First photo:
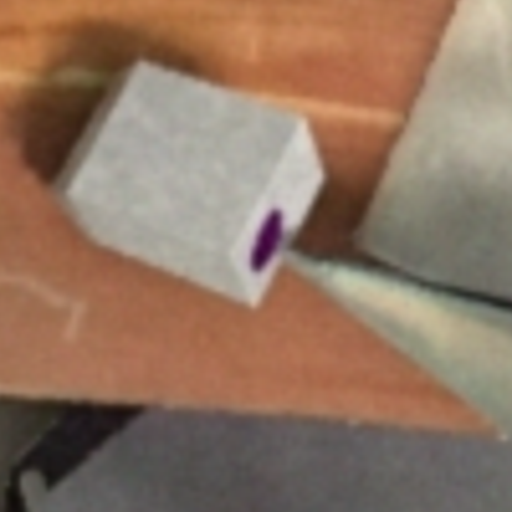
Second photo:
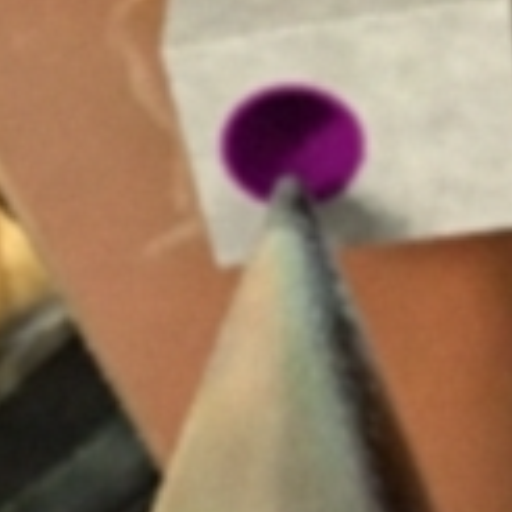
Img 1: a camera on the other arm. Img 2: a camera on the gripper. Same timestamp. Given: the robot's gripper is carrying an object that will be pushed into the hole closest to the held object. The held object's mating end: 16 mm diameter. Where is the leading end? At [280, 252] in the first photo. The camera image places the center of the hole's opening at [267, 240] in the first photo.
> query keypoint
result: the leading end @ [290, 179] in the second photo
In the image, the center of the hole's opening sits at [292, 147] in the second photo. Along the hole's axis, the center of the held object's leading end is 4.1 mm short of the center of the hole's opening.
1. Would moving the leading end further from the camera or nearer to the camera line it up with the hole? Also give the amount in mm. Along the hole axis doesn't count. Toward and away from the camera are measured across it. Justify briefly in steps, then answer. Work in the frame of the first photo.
The first photo: leading end at [280, 252], hole at [267, 240]
The second photo: leading end at [290, 179], hole at [292, 147]
Let g be the gap along the axis, d the offset away from the first photo's camera, and s the offset downward in the first photo
s ≈ 1.5 mm
In the first photo it looks 4.6 mm out along the axis: 0.94 g + 0.33 d = 4.6
In the second photo it looks 4.3 mm out along the axis: 0.49 g + 0.77 d + 0.41 s = 4.3
Solving: g = 4.1 mm, d = 2.2 mm
Final answer: Nearer, 2.2 mm
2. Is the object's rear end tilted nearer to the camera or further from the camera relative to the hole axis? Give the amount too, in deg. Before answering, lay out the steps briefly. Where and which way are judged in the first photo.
If it were straight, the object would be seen about 71° from end-on
It's seen about 76° from end-on
Its rear end leans 76 - 71 = 5° further from the camera, so its leading end points nearer to the camera
Final answer: Further, 5 degrees
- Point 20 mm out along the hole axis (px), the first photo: [332, 267]
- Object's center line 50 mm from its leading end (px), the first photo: [445, 329]
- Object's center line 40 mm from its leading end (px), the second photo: [295, 385]
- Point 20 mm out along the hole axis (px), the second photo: [293, 226]
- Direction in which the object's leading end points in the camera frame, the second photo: [0.07, -0.76, 0.65]
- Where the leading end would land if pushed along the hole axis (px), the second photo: [290, 164]
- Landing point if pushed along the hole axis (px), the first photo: [267, 246]
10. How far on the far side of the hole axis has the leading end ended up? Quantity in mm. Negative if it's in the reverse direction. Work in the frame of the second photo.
2.6
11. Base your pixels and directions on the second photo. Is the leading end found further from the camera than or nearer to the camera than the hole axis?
Further
